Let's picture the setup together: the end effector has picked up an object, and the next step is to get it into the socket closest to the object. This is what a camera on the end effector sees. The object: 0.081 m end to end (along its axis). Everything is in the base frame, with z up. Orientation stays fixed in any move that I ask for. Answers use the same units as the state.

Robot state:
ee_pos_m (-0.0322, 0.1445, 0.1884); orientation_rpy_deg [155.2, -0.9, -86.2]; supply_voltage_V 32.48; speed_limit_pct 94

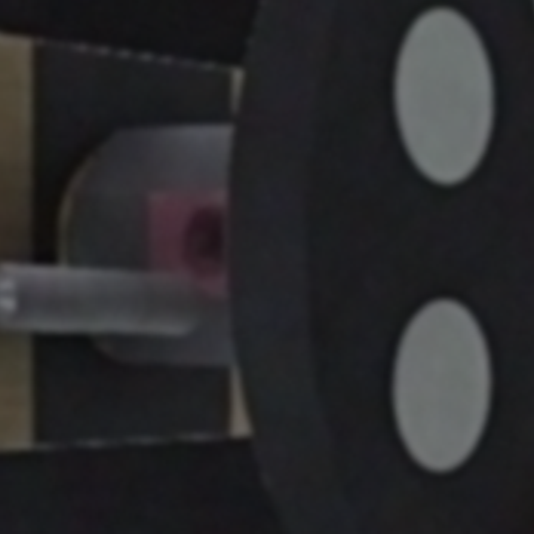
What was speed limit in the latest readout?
94%
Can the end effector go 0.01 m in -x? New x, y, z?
(-0.0422, 0.1445, 0.1884)
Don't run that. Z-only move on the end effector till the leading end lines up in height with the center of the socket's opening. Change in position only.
(0.0000, 0.0000, -0.0030)
